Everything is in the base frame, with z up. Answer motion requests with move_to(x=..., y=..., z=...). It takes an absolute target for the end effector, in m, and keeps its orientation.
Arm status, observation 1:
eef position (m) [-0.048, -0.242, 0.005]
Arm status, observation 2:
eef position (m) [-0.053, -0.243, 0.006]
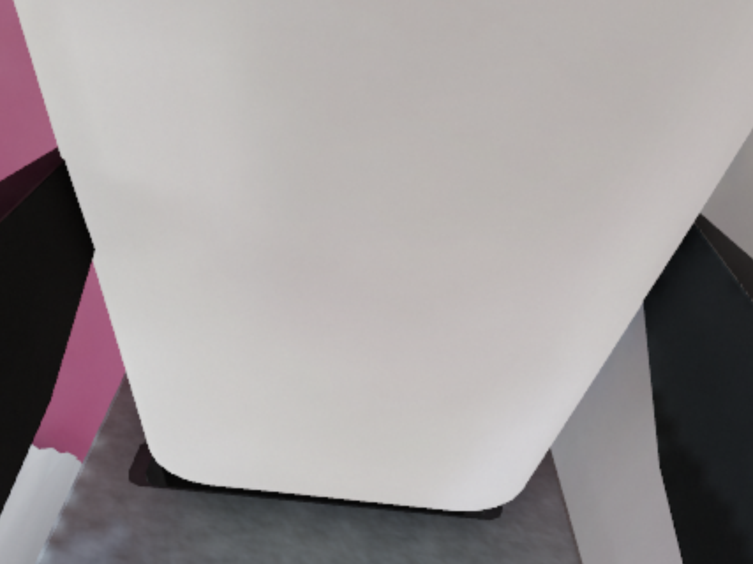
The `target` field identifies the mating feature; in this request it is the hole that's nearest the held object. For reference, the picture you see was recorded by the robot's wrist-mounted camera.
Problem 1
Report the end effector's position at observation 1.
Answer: [-0.048, -0.242, 0.005]

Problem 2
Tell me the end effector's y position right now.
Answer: -0.243

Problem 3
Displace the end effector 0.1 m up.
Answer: move_to(x=-0.053, y=-0.243, z=0.106)
